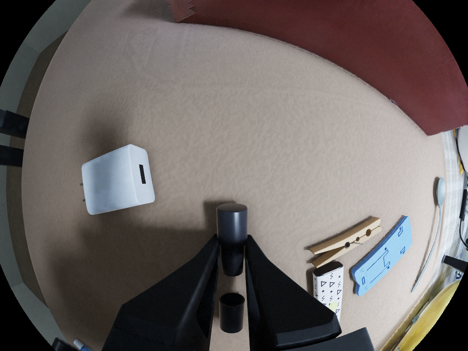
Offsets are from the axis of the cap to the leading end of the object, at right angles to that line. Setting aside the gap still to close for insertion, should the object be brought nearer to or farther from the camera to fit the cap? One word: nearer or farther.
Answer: nearer
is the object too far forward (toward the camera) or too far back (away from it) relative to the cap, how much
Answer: too far back, 1.9 mm
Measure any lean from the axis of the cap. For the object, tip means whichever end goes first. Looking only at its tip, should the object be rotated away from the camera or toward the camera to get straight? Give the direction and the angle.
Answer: Toward the camera, 9°
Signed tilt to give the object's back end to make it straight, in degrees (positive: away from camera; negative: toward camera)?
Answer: +9°
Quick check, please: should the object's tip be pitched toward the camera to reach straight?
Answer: Yes
